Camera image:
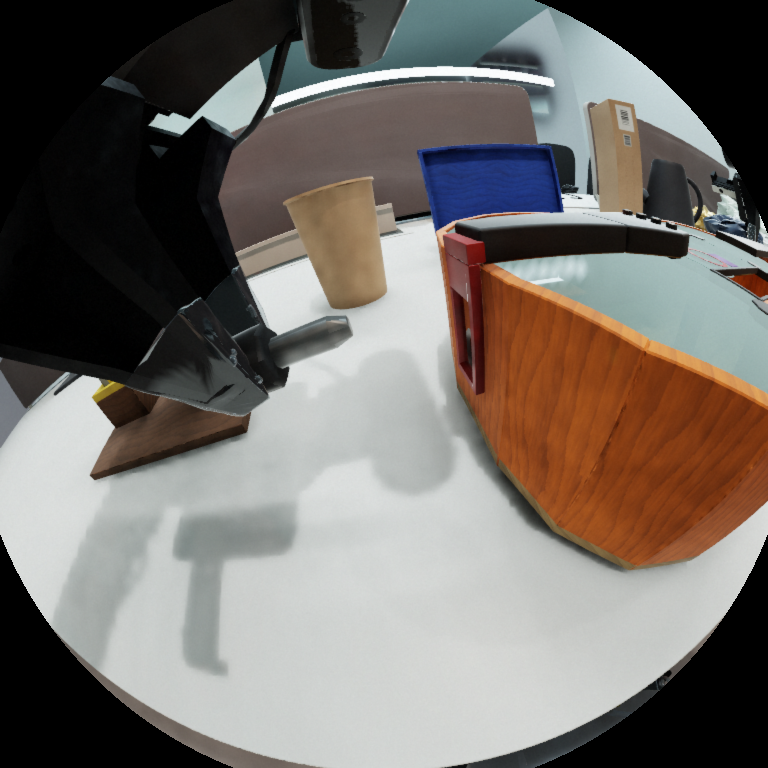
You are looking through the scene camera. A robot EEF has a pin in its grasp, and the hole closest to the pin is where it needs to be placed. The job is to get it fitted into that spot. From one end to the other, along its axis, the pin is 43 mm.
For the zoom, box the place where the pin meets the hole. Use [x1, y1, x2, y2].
[160, 80, 530, 450]
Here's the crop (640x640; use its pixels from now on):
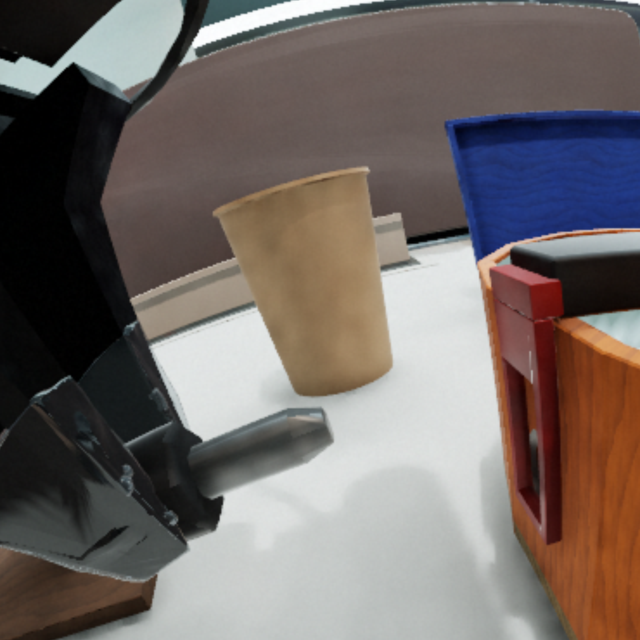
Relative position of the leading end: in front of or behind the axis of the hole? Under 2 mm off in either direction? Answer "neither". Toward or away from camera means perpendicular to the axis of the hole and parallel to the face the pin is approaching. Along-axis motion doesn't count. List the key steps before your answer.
Leading end at (329, 424), hole at (525, 443)
Gap along the axis ≈ 29.2 mm
Pushed straight in, it lands at (519, 375)
Its miss has a component of 11.9 px toward the viewer
Scale that way ≈ 1.89 px/mm
Offset = 11.9 / 1.89 = 6.3 mm
Answer: in front
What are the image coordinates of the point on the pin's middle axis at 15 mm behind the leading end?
(236, 459)
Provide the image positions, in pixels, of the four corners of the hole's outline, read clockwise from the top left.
(506, 363), (531, 386), (540, 520), (519, 488)
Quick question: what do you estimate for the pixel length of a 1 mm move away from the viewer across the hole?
1.8
